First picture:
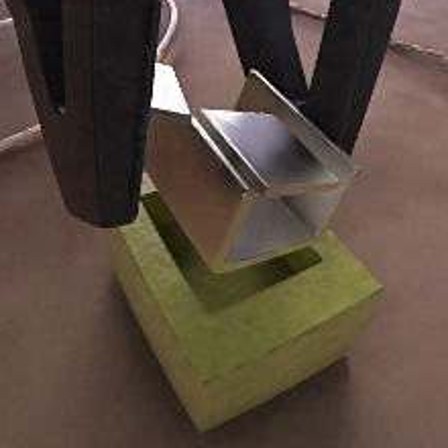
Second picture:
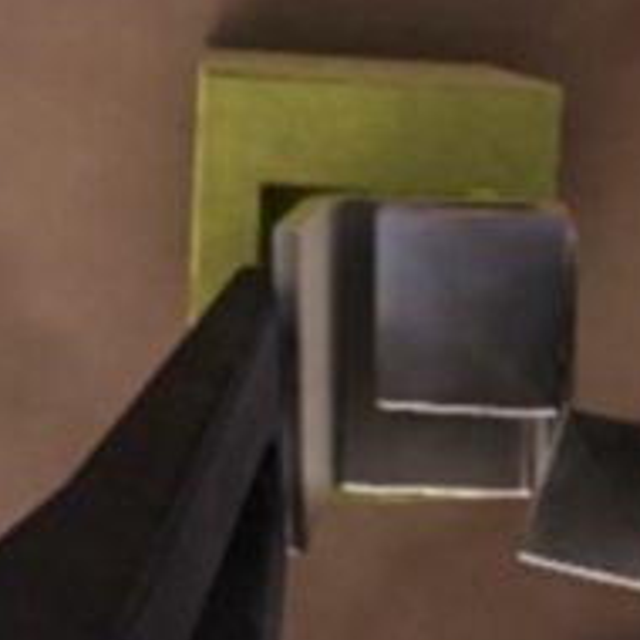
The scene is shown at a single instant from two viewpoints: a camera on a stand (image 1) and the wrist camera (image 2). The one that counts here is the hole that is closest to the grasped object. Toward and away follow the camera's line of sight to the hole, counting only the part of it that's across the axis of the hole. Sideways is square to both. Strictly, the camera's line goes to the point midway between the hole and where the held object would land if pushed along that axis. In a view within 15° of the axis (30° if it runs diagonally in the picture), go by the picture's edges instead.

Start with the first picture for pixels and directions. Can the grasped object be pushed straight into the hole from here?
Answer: Not yet. Tilt the grasped object's tail end 14° left and 7° towards the camera, pivoting on its leading end. Turn it 3° clockwise, as seen from its tail end. Shift the grasped object 2.1 mm right and 4.0 mm away from the camera. Then push it straight in.
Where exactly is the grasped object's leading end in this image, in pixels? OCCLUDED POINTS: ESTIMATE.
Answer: [219, 197]
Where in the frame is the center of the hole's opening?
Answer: [226, 229]
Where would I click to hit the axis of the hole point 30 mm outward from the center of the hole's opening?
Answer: [239, 114]
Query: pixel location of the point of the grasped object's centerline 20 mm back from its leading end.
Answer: [257, 106]
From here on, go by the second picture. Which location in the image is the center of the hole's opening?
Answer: [373, 325]
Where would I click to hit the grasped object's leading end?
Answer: [434, 347]
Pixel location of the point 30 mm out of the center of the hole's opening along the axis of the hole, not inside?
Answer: [430, 430]
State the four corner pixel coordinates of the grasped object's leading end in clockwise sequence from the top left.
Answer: [316, 193], [556, 198], [550, 486], [319, 479]
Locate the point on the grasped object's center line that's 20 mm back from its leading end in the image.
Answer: [421, 414]
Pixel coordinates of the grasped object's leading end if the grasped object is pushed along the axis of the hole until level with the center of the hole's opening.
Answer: [408, 307]
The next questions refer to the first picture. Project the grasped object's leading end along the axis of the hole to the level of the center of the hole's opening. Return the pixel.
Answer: [215, 242]
